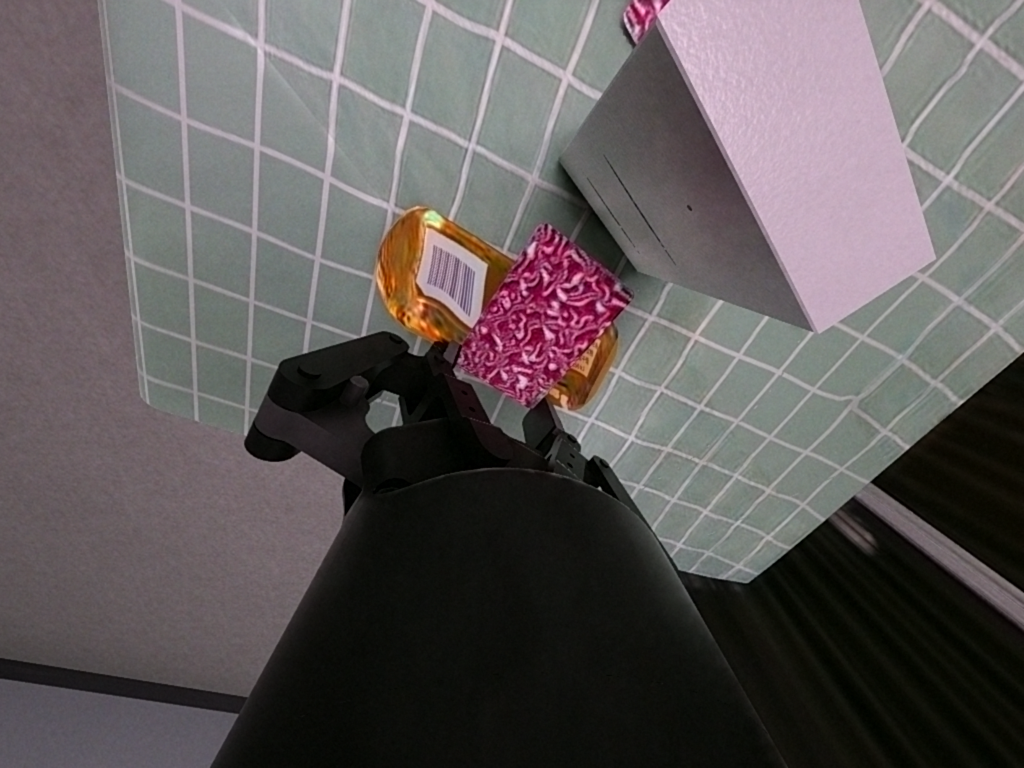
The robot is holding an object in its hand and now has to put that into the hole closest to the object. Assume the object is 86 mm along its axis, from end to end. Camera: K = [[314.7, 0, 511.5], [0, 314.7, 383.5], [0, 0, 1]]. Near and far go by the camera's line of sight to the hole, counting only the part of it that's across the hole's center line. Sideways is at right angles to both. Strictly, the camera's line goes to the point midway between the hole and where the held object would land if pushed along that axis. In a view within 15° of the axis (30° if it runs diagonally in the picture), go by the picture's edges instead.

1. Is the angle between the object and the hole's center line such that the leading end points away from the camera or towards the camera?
towards
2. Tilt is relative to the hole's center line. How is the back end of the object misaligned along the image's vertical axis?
Tilted down
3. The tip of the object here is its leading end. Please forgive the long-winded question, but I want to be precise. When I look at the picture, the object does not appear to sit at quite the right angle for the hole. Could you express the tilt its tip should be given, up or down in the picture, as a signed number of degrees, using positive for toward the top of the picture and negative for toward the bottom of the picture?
-11°
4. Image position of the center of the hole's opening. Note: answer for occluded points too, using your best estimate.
[641, 213]
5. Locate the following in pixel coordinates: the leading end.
[592, 258]
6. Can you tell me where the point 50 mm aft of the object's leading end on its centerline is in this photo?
[528, 340]
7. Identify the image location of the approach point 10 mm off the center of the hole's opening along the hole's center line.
[621, 230]
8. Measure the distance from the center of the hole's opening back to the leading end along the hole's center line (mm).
25.7 mm
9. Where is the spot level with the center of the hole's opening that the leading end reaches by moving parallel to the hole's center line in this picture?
[640, 214]
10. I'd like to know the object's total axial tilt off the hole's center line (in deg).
15°
